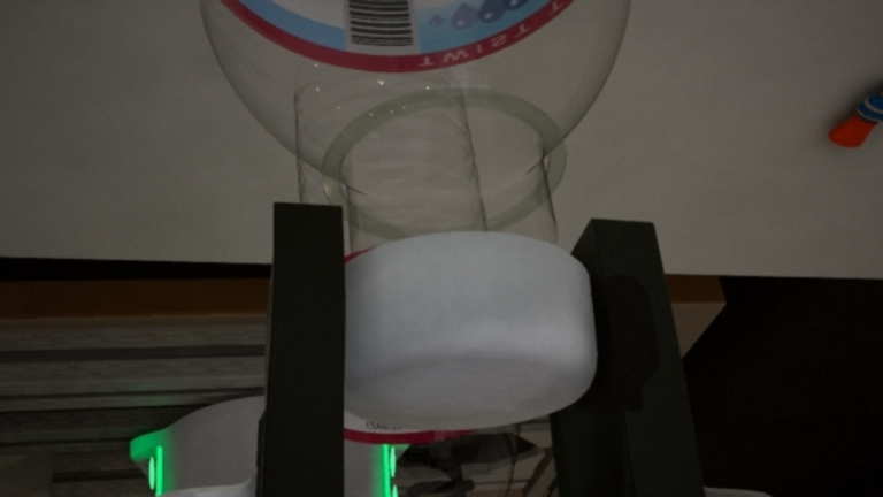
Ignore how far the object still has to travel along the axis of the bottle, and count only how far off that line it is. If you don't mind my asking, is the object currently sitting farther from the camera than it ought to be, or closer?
farther
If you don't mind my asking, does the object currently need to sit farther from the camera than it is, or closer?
closer
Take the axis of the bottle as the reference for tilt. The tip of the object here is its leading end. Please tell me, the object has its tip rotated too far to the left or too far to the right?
Too far to the right.
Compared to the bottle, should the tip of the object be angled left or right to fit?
Left.
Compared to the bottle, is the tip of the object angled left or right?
Right.
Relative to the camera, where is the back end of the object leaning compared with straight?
Away from the camera
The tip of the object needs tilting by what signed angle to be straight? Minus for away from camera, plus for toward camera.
-5.5°
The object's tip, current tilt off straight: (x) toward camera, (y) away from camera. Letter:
x
